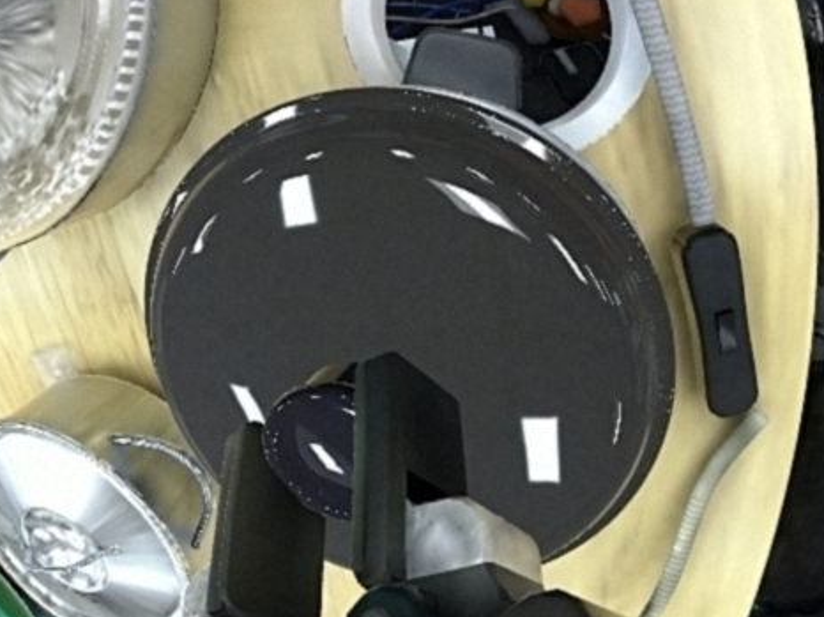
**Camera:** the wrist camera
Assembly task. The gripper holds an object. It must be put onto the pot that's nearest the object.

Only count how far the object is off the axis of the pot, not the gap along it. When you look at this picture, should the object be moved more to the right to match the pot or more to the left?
right

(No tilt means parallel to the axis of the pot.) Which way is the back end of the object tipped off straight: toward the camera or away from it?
The back end is tipped away from the camera.

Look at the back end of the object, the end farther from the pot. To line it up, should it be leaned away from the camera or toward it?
Toward it

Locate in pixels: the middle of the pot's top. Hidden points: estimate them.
(394, 365)

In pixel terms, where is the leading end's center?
(382, 382)

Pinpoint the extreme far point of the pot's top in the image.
(318, 542)

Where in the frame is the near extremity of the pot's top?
(497, 100)

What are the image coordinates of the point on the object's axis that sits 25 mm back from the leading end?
(342, 452)

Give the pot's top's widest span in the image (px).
518 px

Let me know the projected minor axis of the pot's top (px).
470 px

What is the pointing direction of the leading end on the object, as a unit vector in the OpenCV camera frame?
[0.40, -0.53, 0.74]

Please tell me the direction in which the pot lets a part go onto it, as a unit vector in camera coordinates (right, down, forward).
[0.31, -0.48, 0.82]

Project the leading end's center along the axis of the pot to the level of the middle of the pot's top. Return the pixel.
(390, 364)

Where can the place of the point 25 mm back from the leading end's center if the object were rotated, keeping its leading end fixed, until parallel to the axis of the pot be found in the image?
(355, 445)
